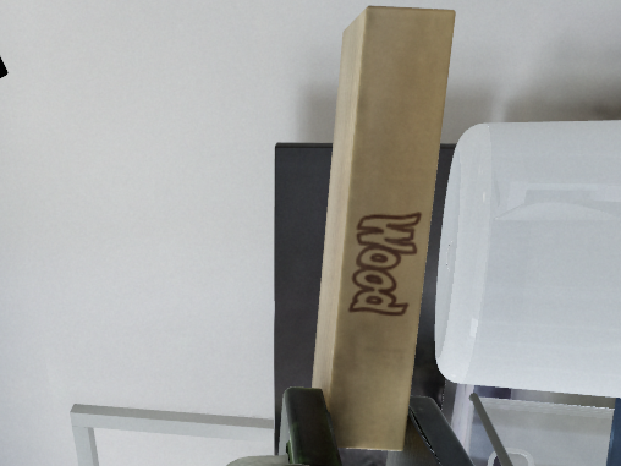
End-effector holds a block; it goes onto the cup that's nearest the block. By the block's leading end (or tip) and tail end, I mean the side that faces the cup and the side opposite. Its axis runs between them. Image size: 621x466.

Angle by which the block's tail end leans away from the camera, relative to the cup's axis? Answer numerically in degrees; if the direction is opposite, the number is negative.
-11
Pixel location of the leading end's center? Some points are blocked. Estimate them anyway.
(412, 240)
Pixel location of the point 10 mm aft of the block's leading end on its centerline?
(357, 237)
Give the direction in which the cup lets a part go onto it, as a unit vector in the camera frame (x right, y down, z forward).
[0.97, 0.08, -0.21]
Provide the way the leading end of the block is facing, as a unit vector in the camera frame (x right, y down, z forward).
[1.00, 0.05, -0.02]
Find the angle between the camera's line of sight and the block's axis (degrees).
76°
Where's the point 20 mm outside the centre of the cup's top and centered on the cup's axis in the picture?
(331, 251)
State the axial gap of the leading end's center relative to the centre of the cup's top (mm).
5.8 mm
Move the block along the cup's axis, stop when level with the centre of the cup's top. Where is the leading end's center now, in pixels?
(445, 241)
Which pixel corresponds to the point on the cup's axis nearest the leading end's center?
(412, 254)
